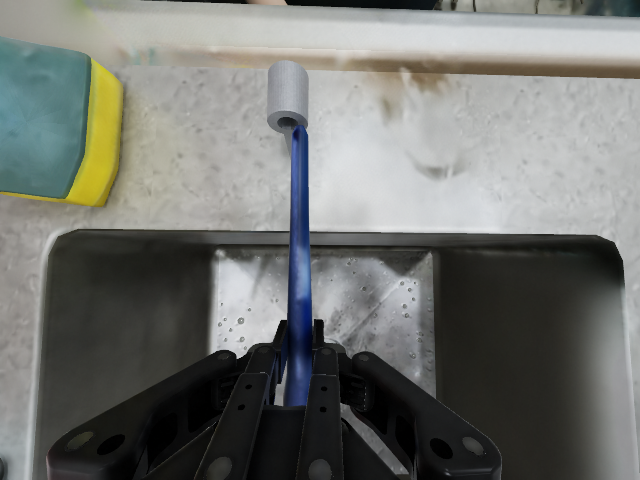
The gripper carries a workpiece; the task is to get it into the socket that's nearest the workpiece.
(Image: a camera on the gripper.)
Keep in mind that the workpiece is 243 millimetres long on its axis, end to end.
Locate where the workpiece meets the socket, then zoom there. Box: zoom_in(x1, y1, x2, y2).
zoom_in(260, 100, 360, 200)
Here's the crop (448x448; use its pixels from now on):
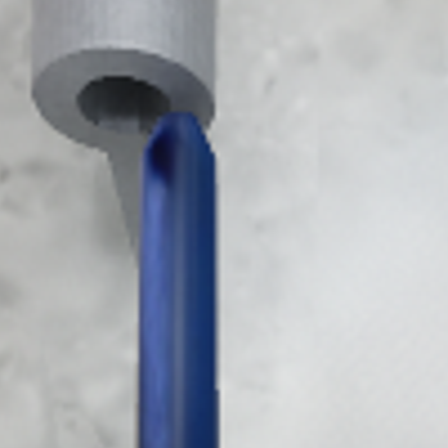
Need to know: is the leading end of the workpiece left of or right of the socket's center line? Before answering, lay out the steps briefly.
Leading end at (178, 119), socket at (124, 106)
Gap along the axis ≈ 1.7 mm
Pushed straight in, it lands at (178, 106)
Its miss has a component of 54.0 px right
Scale that way ≈ 7.86 px/mm
Offset = 54.0 / 7.86 = 6.9 mm
Answer: right
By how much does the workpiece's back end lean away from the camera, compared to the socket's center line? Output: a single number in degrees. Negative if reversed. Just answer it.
13
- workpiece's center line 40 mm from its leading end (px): (179, 436)
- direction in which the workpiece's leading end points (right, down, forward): [0.01, -0.99, -0.17]
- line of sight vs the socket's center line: 59 deg
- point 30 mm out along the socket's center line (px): (121, 335)
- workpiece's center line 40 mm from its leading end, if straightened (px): (175, 426)
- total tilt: 13 deg
